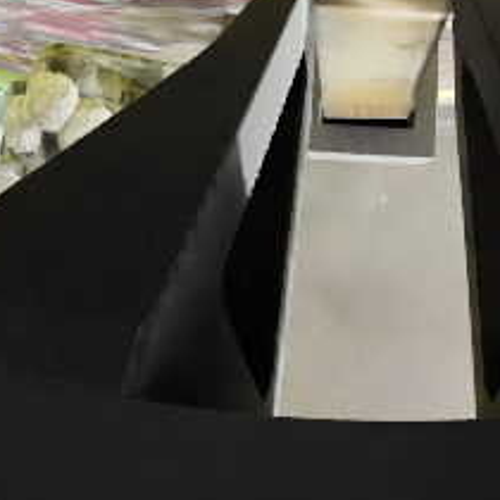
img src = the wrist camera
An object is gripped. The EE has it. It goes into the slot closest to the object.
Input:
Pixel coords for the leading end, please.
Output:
(365, 113)
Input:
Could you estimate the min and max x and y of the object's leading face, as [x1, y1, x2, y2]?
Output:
[324, 106, 407, 119]
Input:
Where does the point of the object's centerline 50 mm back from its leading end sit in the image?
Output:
(371, 62)
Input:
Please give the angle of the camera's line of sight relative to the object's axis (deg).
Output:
12 degrees
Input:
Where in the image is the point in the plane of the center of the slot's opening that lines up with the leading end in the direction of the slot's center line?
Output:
(365, 114)
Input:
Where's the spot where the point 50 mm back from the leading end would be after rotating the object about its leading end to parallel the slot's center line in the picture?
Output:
(371, 88)
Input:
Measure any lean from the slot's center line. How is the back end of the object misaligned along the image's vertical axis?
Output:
Tilted up
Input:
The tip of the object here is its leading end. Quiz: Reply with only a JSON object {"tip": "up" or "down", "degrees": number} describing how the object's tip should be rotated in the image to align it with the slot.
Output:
{"tip": "up", "degrees": 6}
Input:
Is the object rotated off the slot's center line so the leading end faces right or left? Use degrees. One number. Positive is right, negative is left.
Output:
0
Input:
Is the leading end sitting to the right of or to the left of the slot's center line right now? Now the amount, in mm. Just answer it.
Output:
Left, 0.3 mm
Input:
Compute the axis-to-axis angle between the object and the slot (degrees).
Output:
6 degrees
